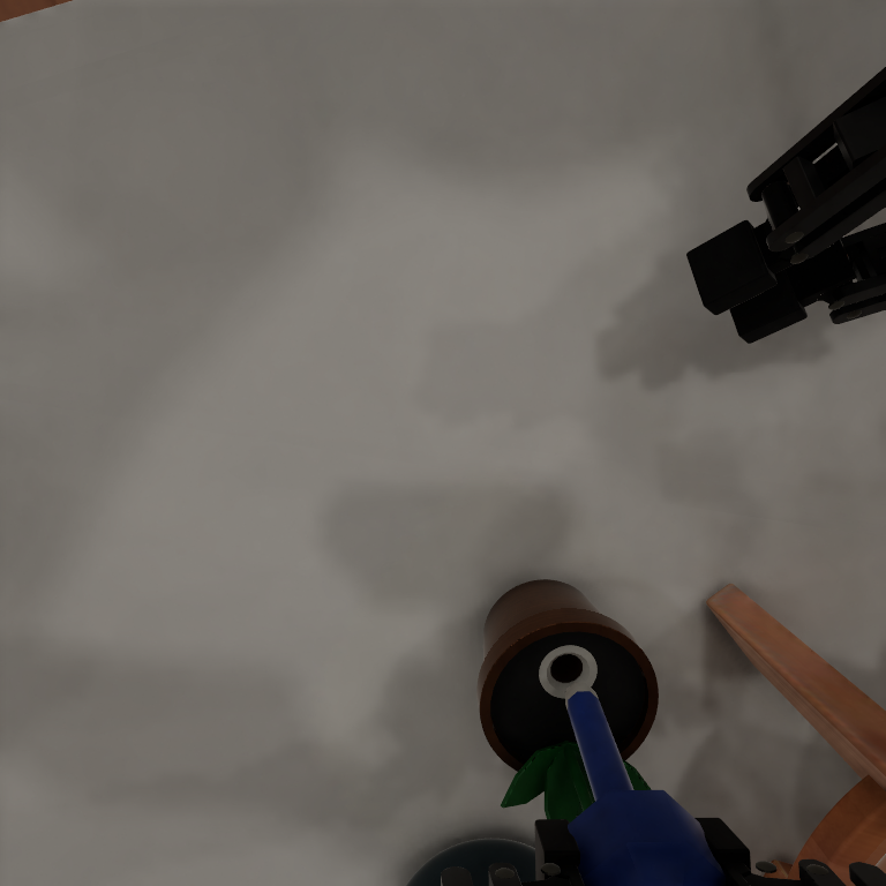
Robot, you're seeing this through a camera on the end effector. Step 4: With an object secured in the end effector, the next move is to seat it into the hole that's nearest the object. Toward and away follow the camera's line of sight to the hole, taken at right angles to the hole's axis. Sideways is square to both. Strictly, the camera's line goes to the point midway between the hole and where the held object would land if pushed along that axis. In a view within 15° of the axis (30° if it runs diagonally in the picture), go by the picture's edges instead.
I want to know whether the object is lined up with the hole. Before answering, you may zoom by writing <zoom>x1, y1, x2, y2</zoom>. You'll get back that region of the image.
<zoom>420, 570, 630, 780</zoom>
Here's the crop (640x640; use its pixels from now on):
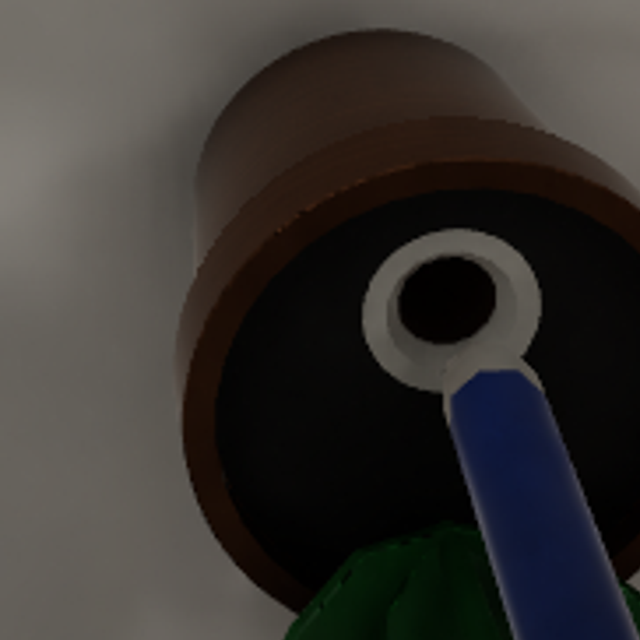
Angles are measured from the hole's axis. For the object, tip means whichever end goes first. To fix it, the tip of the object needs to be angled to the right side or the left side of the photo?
It needs to be angled to the left side.
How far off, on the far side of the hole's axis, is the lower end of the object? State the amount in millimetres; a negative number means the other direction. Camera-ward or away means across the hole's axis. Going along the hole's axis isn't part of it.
-7.3
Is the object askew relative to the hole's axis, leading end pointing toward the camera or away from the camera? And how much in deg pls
Away, 1°
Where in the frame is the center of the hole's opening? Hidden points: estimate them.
(451, 311)
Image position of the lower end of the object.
(484, 375)
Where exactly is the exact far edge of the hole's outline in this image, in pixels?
(473, 362)
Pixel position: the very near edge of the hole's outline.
(429, 260)
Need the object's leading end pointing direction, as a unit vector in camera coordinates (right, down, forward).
[-0.01, -0.22, 0.97]
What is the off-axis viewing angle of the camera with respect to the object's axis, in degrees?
34°
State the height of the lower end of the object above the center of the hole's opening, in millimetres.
24.2 mm
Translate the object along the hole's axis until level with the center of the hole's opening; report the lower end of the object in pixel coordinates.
(434, 261)
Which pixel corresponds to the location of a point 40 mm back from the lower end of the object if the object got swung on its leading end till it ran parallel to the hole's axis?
(592, 622)
